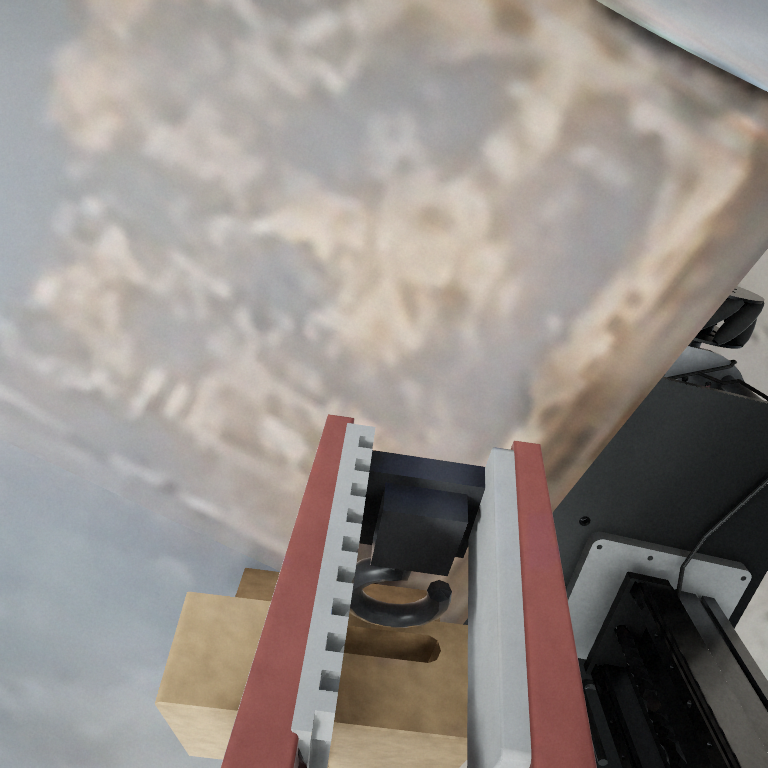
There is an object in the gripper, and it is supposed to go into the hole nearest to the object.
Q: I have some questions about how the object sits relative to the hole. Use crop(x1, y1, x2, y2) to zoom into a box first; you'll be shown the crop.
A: crop(250, 400, 530, 680)
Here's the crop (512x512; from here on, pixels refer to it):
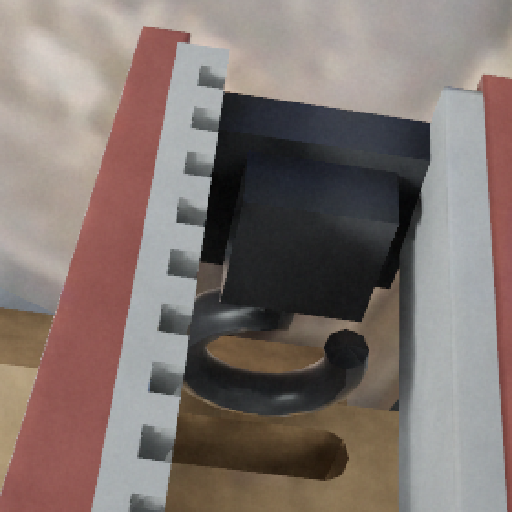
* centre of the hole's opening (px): (247, 445)
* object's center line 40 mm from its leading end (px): (320, 160)
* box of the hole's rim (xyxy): [145, 411, 349, 480]
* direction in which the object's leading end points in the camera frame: [-0.14, 0.73, 0.67]
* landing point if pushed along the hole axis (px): (247, 411)
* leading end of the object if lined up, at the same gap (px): (249, 438)
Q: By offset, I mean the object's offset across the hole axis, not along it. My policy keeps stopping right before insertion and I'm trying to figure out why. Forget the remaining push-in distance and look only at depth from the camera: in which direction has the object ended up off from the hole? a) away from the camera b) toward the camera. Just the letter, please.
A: a
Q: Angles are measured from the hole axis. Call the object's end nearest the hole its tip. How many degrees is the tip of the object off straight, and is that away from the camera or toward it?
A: 8°, toward the camera
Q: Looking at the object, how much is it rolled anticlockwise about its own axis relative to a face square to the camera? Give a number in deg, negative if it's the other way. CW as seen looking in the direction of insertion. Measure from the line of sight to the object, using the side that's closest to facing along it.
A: 11
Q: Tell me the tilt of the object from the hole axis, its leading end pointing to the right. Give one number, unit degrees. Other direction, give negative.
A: -1
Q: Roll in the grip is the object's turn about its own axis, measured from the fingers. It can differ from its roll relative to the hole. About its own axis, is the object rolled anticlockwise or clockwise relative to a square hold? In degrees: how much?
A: anticlockwise, 1 degree
